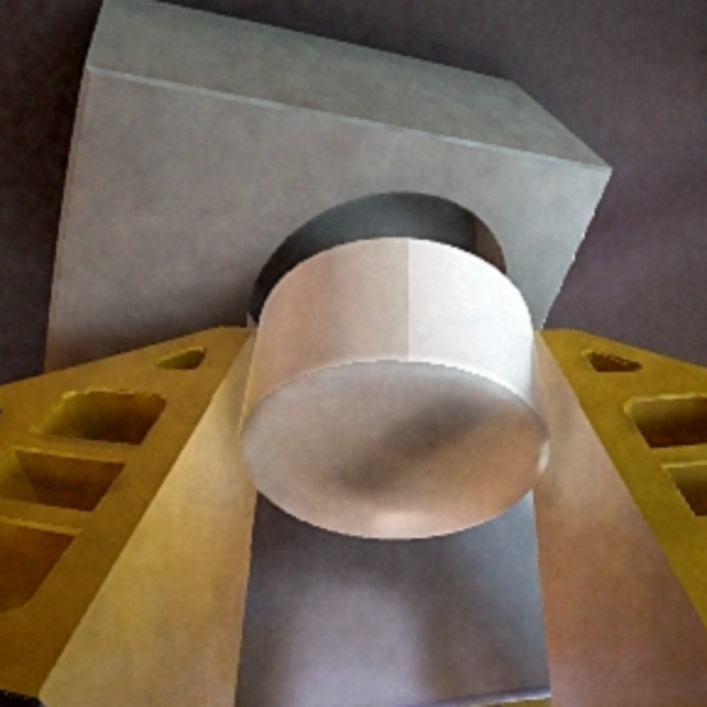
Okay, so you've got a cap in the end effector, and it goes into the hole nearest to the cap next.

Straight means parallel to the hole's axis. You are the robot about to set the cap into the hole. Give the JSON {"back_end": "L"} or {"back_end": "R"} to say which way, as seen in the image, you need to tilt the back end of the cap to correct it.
{"back_end": "R"}
